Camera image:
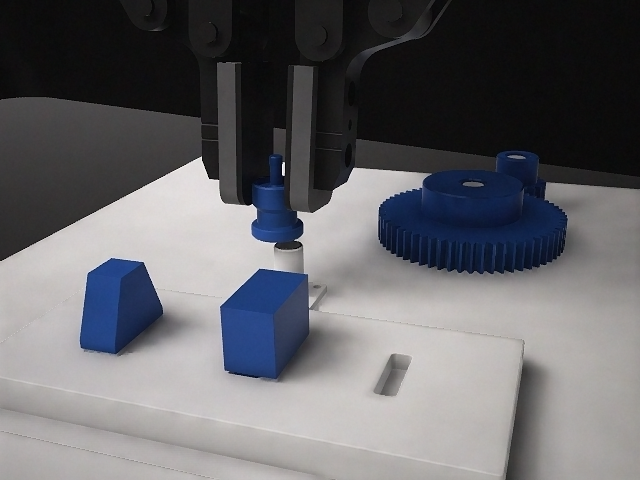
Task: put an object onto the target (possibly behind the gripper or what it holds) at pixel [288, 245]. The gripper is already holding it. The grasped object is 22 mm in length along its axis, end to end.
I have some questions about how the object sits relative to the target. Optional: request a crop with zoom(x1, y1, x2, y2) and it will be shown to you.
zoom(200, 150, 340, 290)
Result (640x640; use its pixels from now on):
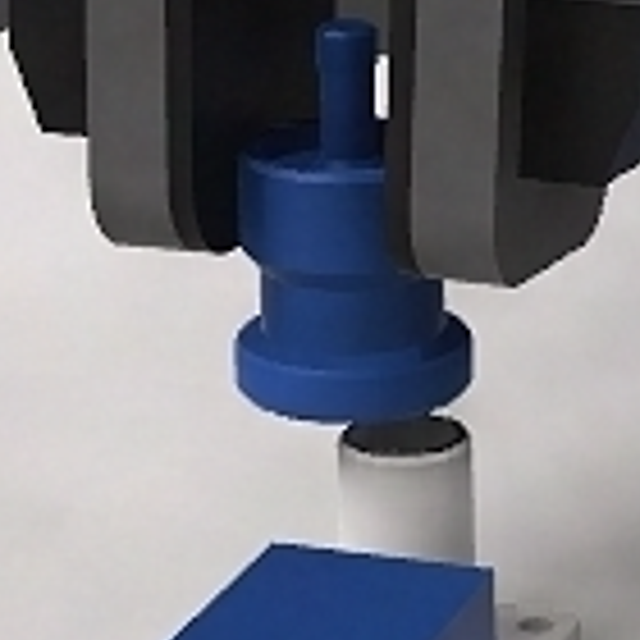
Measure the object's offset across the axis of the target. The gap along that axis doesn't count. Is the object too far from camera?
Yes
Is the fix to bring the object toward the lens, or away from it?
Toward the lens, 1.3 mm.
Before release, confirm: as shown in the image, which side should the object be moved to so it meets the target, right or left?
Right
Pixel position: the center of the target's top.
(404, 434)
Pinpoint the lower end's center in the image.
(354, 384)
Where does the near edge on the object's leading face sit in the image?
(355, 427)
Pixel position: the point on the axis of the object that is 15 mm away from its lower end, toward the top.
(348, 148)
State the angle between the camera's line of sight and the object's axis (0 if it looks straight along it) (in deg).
70
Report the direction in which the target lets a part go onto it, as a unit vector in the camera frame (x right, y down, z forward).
[0.01, 0.93, 0.36]
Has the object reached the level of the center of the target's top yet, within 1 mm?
No
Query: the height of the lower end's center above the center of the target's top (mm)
2.8
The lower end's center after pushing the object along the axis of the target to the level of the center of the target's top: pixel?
(356, 428)
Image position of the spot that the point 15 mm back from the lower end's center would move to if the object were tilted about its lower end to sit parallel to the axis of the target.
(346, 148)
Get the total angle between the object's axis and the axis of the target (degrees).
1
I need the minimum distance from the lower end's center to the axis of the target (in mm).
3.2
